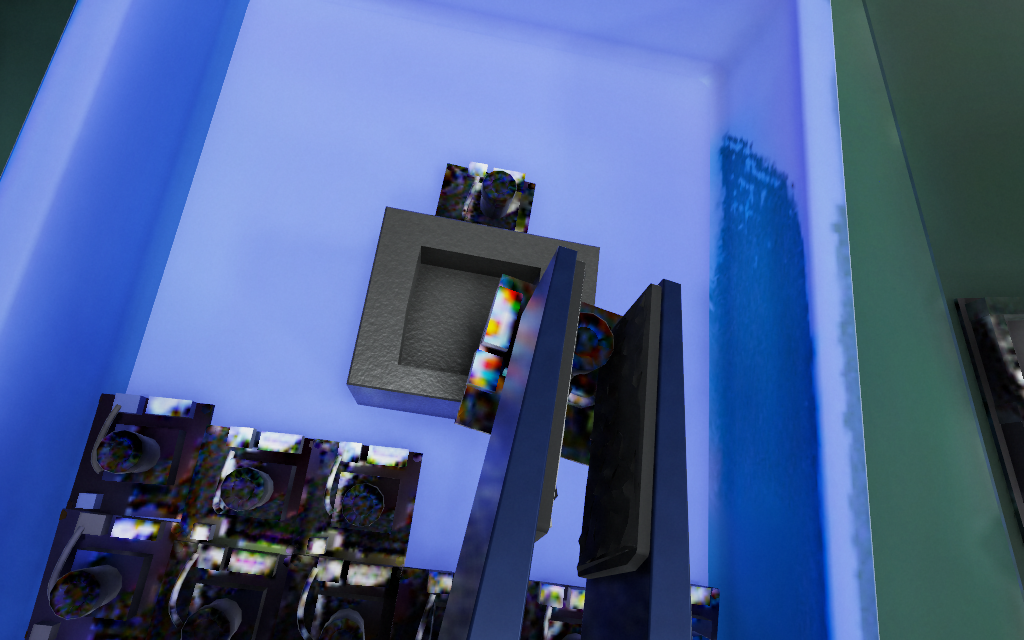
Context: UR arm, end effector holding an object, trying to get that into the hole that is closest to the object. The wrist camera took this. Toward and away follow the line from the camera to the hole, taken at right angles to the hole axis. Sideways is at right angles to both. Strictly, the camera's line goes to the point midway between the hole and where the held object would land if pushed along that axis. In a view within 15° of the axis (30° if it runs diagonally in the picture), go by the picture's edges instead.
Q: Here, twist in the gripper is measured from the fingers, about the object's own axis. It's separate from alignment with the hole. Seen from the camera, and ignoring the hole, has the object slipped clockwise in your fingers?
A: Yes

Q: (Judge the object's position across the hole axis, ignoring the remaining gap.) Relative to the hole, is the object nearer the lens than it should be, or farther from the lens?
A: Nearer

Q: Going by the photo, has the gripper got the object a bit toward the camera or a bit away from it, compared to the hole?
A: A bit toward the camera, 16.4 mm.

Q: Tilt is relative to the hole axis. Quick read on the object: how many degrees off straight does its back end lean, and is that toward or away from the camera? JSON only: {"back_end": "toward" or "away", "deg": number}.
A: {"back_end": "toward", "deg": 2}

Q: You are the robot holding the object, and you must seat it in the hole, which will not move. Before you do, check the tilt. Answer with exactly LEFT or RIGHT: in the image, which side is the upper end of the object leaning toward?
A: RIGHT

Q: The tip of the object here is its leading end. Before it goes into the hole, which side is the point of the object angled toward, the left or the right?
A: It's angled toward the left.

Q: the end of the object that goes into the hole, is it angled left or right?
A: left

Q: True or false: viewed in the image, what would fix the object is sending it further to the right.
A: False

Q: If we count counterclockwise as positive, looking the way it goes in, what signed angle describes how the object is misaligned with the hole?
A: -8°

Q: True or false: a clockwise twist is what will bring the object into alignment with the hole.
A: False

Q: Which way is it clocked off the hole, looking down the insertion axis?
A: Clockwise
